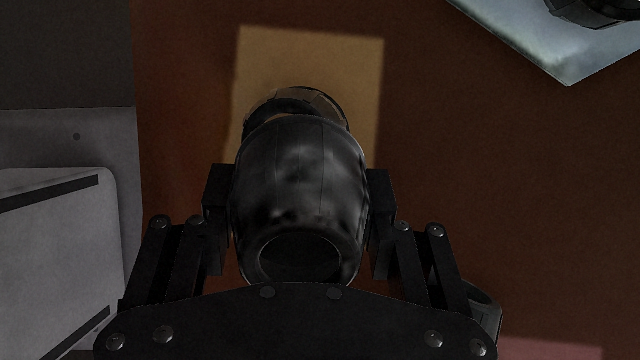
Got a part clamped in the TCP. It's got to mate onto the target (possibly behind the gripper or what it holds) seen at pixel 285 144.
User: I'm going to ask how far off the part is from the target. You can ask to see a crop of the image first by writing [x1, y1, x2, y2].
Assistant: [170, 100, 410, 340]
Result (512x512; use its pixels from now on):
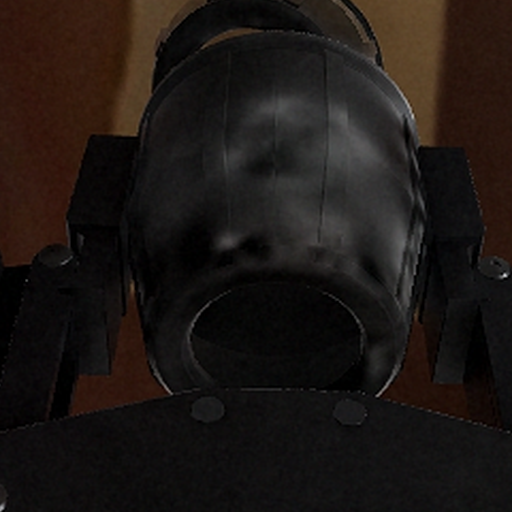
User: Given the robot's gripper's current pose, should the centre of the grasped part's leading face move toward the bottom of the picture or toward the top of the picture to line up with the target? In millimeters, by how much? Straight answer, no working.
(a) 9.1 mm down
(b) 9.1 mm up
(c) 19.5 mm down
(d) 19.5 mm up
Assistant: b
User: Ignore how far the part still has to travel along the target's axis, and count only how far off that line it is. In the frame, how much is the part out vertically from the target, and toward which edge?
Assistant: 9.1 mm, toward the bottom edge
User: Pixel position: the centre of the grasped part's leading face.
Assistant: [278, 154]
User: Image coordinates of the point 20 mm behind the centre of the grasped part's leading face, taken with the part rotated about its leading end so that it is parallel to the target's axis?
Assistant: [262, 171]
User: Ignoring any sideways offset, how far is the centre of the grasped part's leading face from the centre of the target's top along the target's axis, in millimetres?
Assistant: Hard to tell from nearly end-on: probably 0 to 19 mm. A side view would help.
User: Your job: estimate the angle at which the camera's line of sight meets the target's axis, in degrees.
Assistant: 10°
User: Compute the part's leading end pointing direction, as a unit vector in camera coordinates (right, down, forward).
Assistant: [-0.02, -0.58, 0.81]
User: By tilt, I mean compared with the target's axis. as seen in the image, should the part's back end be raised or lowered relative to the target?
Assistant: it should be raised.
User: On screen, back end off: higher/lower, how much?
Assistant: Lower, 27°
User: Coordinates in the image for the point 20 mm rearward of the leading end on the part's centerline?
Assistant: [277, 229]
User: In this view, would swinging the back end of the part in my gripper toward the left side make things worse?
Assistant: No
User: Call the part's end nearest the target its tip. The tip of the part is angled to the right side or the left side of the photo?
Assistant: It is angled to the left side.
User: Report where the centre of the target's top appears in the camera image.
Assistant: [245, 93]
